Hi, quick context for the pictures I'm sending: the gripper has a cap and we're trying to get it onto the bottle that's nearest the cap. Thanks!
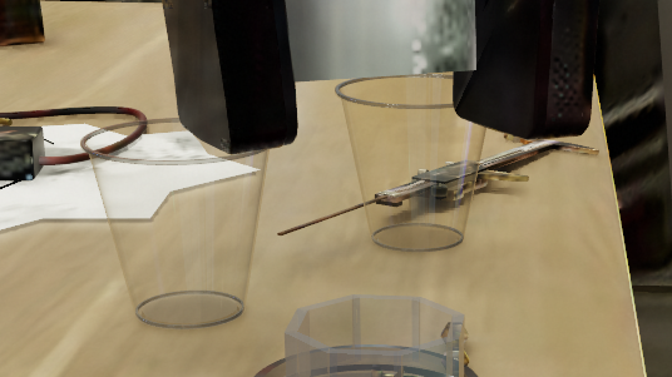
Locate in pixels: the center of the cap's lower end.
[360, 77]

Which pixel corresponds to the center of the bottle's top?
[375, 323]

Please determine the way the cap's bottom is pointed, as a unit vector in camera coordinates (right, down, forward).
[0.06, 0.98, 0.20]

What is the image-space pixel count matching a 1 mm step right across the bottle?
8.7

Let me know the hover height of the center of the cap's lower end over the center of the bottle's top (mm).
27.7 mm

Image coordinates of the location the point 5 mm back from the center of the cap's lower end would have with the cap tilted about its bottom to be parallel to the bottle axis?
[359, 32]

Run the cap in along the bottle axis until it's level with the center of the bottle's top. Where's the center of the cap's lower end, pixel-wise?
[364, 311]

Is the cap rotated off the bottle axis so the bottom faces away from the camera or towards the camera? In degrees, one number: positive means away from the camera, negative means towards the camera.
-11

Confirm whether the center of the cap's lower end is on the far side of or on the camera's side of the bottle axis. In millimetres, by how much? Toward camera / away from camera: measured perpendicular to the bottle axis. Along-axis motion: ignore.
Far side, 3.9 mm

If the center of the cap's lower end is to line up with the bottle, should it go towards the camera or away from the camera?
Towards

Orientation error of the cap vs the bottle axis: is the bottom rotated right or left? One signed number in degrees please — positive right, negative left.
+4

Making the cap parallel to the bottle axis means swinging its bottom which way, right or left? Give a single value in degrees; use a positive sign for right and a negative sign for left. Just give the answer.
-4
